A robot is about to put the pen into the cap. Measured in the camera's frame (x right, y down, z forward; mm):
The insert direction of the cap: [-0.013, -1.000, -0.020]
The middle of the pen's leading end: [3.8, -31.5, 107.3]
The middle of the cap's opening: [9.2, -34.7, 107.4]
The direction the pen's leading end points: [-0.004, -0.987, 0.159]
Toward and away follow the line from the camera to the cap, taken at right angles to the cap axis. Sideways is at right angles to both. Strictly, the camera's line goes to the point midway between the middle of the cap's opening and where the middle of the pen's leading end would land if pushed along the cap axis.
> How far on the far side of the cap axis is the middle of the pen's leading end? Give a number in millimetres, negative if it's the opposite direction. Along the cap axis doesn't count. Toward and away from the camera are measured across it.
-0.5
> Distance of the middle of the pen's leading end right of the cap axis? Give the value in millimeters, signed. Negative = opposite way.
-5.4
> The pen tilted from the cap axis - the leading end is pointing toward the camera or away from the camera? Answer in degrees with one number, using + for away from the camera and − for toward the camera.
10
